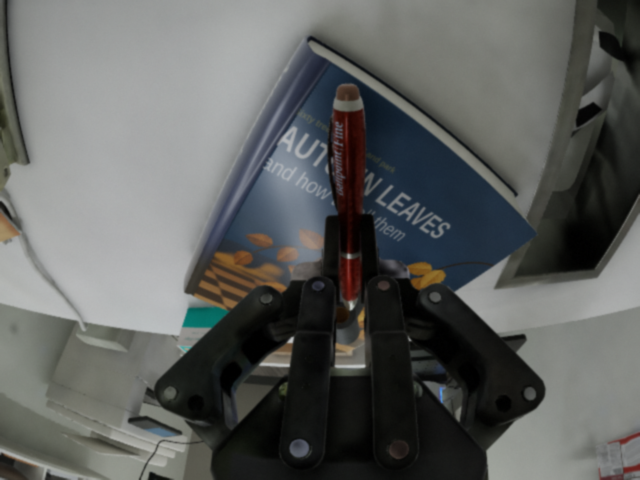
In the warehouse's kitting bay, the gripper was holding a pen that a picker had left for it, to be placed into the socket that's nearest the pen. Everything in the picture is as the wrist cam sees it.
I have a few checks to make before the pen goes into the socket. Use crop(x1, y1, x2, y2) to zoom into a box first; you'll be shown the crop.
crop(300, 270, 400, 370)
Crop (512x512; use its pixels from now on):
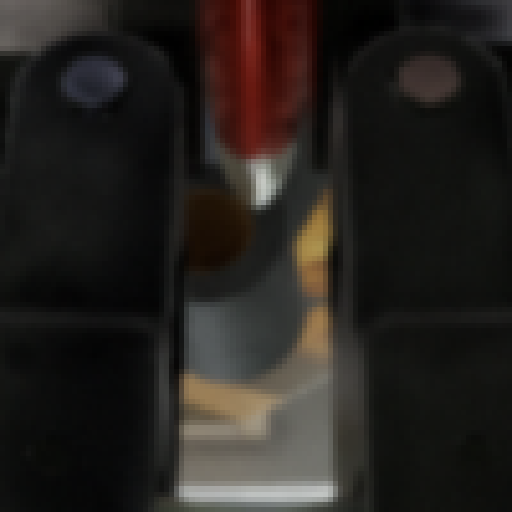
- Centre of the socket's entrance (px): (204, 230)
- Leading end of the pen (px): (255, 195)
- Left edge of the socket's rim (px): (160, 243)
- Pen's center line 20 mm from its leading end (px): (255, 100)
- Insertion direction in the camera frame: [0.21, 0.69, 0.69]
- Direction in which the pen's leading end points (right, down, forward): [0.07, 0.71, 0.70]
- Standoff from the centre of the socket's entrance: 11.1 mm
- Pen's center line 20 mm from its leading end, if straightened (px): (231, 105)
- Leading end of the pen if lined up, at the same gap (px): (190, 186)
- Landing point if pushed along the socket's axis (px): (266, 240)

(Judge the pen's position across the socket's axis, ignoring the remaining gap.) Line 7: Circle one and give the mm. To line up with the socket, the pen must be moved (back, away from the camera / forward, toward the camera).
Back, away from the camera, 4.0 mm

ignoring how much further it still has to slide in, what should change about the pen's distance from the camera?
make it farther

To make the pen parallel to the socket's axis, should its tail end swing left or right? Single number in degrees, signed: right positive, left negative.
-8.0
